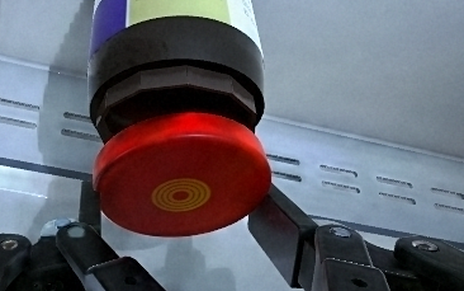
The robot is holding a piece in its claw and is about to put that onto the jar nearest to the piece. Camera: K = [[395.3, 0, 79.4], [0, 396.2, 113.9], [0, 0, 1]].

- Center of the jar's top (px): (173, 133)
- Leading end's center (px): (176, 171)
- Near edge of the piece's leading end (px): (171, 112)
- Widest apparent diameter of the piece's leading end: 172 px
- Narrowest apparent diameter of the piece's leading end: 103 px
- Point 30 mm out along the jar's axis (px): (176, 211)
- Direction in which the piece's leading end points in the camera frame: [0.02, -0.70, 0.72]
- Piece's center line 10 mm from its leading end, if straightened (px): (177, 196)
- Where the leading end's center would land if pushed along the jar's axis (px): (175, 151)
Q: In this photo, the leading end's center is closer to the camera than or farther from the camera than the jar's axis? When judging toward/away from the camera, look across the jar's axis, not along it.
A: Farther
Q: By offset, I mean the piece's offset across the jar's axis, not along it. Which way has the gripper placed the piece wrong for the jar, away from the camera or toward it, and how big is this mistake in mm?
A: Away from the camera, 14 mm.
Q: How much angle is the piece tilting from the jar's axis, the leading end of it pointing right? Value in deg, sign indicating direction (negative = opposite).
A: -7
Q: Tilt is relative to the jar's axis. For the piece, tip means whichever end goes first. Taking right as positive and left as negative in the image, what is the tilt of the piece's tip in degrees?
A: -7°
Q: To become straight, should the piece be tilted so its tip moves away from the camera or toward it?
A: It should be tilted so its tip moves toward the camera.
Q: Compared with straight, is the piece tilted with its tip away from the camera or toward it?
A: It's tilted with its tip away from the camera.
